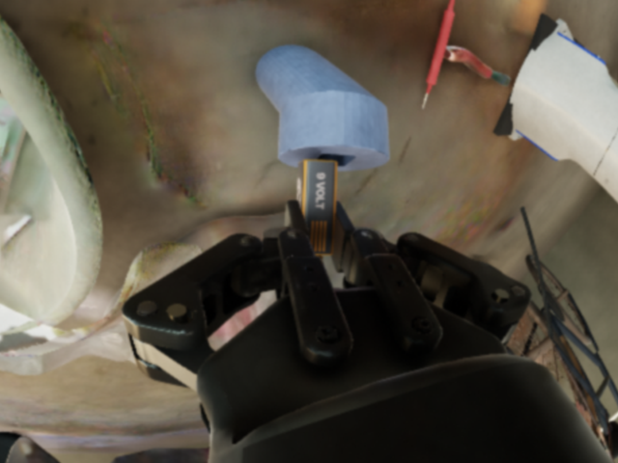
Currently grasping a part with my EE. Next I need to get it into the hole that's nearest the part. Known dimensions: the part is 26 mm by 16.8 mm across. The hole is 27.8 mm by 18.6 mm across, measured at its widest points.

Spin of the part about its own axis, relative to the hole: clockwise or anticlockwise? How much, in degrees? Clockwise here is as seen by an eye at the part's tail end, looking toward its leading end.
anticlockwise, 0.2°

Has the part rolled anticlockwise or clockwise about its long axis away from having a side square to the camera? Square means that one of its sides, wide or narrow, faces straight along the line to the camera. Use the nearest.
clockwise

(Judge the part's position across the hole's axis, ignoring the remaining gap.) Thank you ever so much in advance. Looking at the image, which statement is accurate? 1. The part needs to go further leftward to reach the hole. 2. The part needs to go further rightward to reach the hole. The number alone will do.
2

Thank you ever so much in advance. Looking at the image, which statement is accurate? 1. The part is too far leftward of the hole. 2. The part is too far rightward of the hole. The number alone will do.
1

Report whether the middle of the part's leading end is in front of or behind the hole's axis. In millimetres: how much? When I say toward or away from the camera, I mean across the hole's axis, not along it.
Hard to tell from this view: somewhere between 13 mm in front and 1 mm behind. I'd look again from closer, or from another side.

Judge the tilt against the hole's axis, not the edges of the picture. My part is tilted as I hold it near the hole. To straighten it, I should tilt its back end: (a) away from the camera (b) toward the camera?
b
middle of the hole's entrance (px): [333, 160]
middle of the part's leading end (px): [316, 161]
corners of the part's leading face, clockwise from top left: [297, 162], [303, 159], [338, 160], [327, 164]
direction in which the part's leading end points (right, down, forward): [0.04, -1.00, 0.04]
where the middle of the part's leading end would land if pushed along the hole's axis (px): [316, 156]
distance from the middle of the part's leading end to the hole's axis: 13 mm
